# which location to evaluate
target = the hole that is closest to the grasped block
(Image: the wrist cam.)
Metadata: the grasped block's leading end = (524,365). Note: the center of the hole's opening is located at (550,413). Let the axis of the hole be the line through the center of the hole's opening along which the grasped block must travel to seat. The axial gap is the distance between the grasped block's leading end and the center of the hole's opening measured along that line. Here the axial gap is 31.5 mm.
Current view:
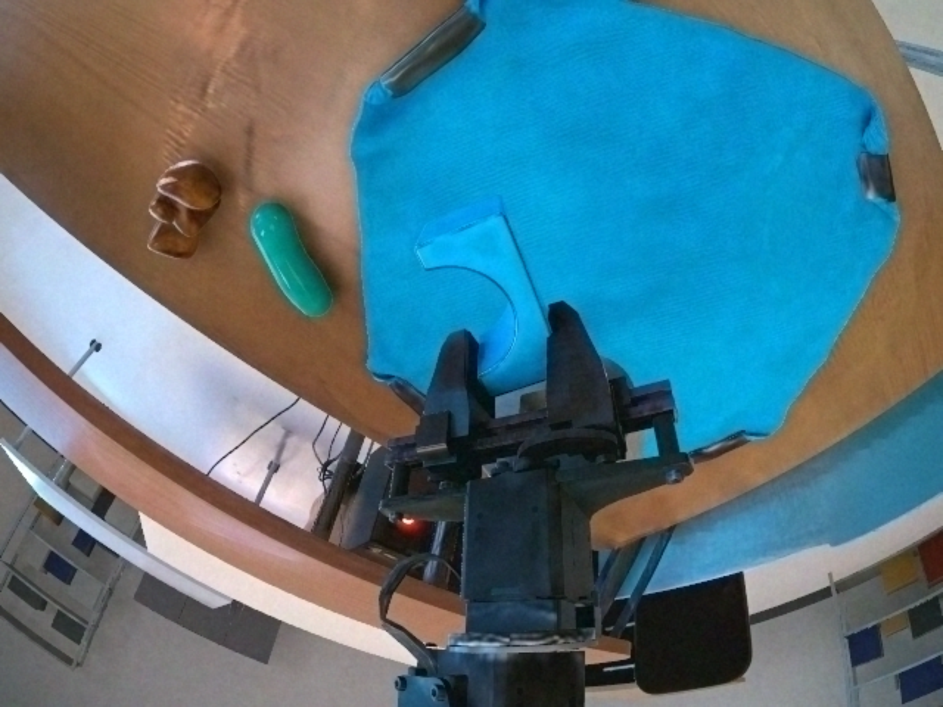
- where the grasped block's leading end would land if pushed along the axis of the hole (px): (552,416)
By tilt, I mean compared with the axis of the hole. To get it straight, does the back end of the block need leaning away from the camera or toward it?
Toward the camera
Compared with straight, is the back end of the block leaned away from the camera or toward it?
Away from the camera
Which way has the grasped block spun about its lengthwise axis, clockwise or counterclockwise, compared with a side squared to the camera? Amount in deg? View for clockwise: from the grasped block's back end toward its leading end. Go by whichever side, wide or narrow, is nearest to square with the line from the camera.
8° clockwise
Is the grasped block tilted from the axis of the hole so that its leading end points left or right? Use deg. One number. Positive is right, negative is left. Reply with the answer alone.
-5
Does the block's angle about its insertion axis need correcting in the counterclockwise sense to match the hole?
No.
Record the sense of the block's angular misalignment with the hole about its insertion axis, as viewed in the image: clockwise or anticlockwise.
anticlockwise
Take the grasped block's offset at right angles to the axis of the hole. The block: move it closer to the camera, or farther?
Farther
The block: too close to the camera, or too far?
Too close
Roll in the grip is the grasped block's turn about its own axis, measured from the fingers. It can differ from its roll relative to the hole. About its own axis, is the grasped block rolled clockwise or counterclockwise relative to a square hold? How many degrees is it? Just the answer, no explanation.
9° counterclockwise
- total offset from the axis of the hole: 2.1 mm
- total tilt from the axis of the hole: 7°
